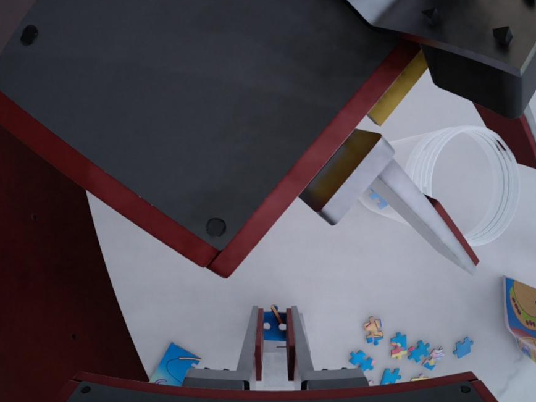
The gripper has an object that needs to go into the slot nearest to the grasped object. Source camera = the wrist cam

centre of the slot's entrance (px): (288, 346)

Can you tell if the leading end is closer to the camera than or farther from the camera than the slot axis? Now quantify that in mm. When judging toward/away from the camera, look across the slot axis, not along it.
8.3 mm closer

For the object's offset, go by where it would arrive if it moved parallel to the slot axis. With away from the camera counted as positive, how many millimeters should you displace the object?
8.3 mm
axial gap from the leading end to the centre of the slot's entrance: 9.8 mm

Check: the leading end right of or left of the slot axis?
left

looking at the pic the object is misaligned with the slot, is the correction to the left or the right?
to the right

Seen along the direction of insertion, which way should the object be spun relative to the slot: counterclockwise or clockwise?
It should be spun counterclockwise.

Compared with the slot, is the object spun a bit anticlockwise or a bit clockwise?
clockwise
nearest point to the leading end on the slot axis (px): (288, 333)
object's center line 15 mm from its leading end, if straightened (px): (274, 318)
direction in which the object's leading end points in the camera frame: [0.01, 0.98, 0.20]
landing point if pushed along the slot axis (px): (274, 353)

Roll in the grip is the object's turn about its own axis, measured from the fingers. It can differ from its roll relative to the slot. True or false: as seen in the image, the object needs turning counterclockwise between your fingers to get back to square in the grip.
True

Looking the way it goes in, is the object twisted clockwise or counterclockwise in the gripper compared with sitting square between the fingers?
It's twisted clockwise in the gripper.
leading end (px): (274, 340)
